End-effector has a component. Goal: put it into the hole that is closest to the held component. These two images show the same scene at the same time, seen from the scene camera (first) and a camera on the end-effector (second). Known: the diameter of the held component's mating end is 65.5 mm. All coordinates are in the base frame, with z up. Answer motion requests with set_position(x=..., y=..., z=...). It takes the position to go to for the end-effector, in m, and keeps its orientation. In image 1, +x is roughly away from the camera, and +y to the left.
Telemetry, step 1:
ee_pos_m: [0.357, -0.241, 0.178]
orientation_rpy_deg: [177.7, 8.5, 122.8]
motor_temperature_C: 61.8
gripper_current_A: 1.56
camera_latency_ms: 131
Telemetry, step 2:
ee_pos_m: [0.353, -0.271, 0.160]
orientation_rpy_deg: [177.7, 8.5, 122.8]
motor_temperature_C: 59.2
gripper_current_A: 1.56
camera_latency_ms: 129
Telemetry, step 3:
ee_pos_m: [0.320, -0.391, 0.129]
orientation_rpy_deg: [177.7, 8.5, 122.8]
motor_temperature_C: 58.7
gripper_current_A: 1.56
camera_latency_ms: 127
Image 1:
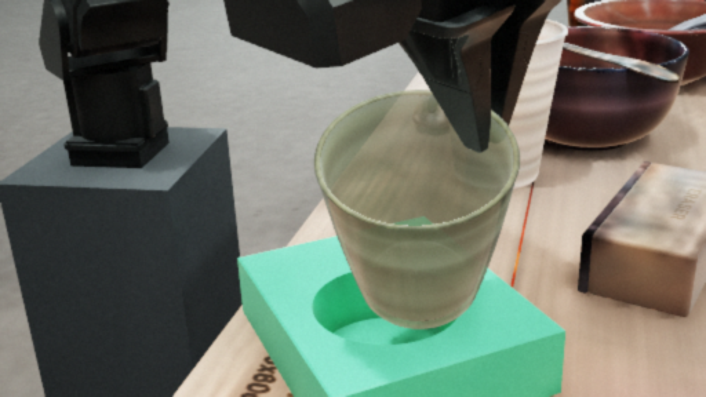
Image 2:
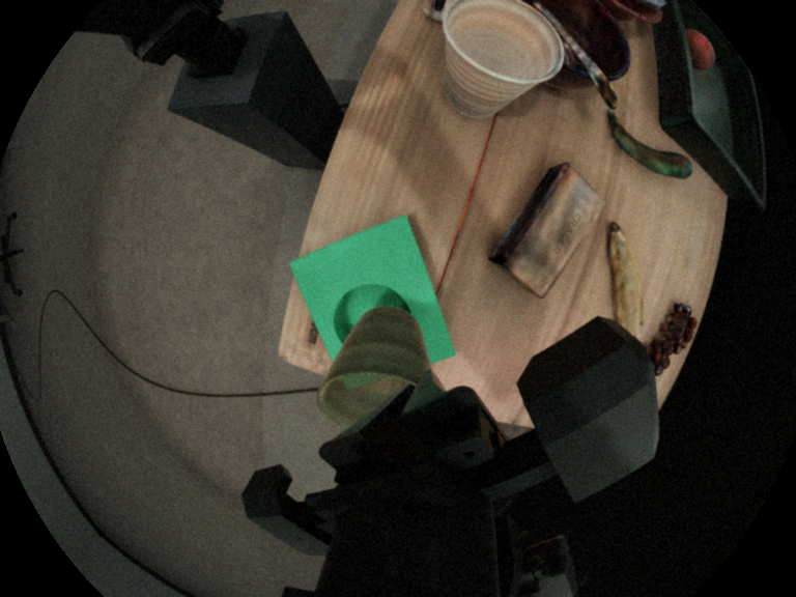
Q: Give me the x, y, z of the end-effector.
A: [0.320, -0.391, 0.129]
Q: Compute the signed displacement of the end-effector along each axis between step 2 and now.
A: [-0.033, -0.120, -0.031]
